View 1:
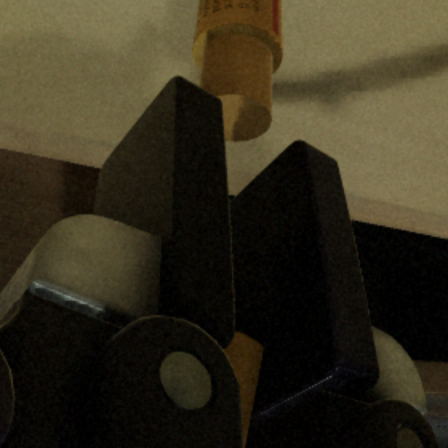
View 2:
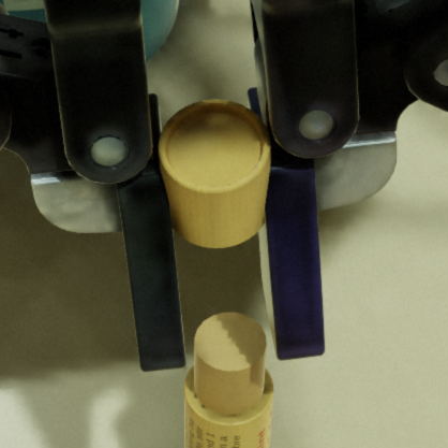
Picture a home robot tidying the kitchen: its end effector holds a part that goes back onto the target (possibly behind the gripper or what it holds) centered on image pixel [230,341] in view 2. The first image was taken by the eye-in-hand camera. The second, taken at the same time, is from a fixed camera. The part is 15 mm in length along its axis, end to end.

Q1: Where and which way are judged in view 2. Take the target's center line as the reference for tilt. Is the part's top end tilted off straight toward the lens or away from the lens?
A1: Toward the lens, 8 degrees.

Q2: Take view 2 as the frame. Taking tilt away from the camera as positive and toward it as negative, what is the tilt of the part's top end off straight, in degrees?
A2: -8°

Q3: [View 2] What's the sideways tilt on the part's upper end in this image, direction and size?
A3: Left, 2°

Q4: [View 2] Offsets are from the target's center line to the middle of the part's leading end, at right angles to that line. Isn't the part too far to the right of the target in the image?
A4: No

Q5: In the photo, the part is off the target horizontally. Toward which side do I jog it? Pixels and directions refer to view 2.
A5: The right side
